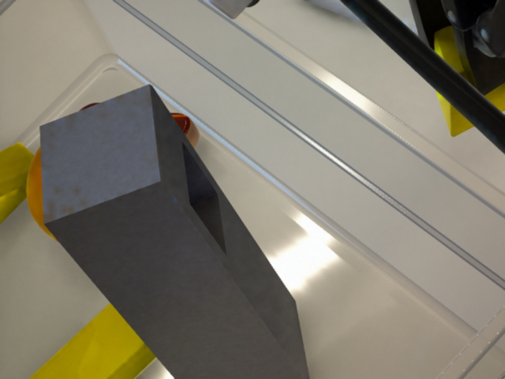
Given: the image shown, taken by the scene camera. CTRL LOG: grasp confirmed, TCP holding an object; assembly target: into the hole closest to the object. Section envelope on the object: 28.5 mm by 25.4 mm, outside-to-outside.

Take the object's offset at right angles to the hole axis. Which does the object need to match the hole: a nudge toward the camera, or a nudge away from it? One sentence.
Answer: It needs a nudge toward the camera.

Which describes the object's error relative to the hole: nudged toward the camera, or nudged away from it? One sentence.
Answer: It's nudged away from the camera.

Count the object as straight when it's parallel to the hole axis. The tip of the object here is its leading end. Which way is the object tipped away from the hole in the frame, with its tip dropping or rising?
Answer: rising

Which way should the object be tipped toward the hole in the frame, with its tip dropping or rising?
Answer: dropping

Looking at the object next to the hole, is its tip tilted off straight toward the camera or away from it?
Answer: Its tip is tilted off toward the camera.

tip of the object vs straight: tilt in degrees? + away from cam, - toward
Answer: -12°

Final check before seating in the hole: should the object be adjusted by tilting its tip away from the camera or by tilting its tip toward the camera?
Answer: It should be adjusted by tilting its tip 12° away from the camera.

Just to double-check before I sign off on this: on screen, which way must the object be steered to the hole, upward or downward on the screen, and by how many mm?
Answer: Downward, 9.3 mm
